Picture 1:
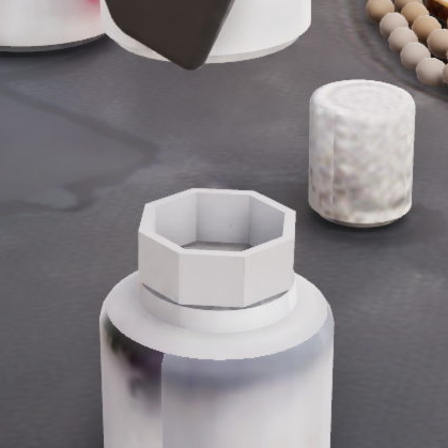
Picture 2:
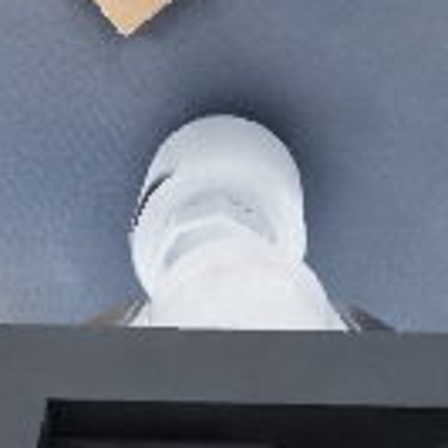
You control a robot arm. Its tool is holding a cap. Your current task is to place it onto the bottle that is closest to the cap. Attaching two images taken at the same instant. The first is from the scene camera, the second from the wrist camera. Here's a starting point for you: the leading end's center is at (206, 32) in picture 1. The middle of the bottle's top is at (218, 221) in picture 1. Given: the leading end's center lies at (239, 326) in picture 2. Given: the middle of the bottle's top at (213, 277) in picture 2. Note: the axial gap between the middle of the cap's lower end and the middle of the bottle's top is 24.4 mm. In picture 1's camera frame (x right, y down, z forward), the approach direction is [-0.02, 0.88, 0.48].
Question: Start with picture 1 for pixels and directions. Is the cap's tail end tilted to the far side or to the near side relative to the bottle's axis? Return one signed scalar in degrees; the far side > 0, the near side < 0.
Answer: 1
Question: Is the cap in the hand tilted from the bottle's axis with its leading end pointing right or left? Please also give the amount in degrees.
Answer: Right, 2°
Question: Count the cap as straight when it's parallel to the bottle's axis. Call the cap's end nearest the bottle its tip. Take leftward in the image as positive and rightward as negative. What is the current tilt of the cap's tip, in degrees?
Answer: -2°
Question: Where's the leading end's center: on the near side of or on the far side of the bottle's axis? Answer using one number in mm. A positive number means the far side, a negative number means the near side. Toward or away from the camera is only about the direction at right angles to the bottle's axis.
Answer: 5.8
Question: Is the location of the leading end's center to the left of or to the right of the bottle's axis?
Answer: Left
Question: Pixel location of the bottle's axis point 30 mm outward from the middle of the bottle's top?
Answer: (222, 6)
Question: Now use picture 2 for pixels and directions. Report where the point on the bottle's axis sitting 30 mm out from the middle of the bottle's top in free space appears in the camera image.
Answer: (204, 372)
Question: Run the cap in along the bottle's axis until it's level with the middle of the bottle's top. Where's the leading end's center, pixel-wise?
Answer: (242, 255)
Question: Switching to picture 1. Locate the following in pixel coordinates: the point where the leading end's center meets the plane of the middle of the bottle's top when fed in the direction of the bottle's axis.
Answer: (204, 202)
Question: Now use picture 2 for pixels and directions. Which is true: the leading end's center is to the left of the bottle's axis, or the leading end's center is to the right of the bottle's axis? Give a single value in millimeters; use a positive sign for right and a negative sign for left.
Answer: 4.6
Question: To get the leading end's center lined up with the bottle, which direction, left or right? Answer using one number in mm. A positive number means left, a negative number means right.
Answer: 4.6
